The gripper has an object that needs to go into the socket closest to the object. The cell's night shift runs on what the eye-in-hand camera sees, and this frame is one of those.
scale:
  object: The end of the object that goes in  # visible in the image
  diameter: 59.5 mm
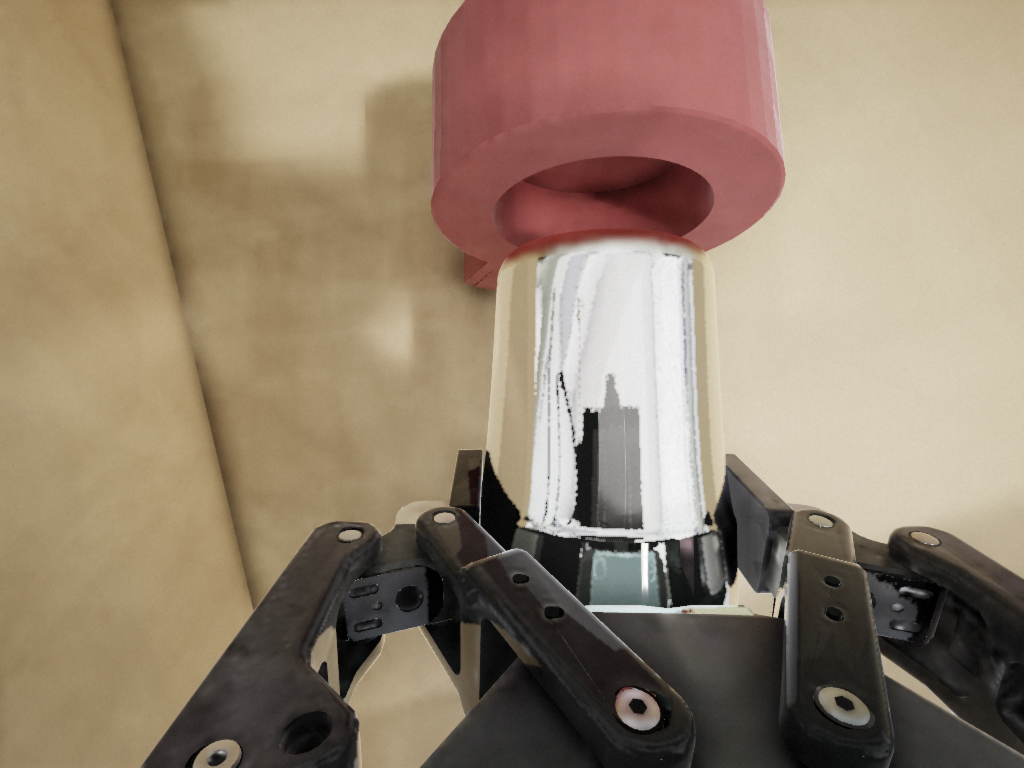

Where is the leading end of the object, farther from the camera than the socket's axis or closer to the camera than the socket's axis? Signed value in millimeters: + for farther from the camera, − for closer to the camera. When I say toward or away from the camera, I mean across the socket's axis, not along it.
0.4

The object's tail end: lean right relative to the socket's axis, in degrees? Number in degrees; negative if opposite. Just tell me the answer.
-3

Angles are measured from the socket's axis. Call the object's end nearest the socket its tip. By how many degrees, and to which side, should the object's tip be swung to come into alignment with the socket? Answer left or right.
3 degrees, left

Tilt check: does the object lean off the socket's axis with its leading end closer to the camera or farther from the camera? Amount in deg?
6 deg closer

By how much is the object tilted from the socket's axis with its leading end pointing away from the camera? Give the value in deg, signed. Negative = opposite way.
-6
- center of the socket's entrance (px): (599, 217)
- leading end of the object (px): (602, 257)
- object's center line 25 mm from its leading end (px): (602, 347)

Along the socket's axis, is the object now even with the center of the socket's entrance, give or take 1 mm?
no
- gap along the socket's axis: 11.8 mm
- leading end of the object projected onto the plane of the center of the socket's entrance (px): (600, 218)
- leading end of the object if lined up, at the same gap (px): (601, 257)
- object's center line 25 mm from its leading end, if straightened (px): (606, 346)
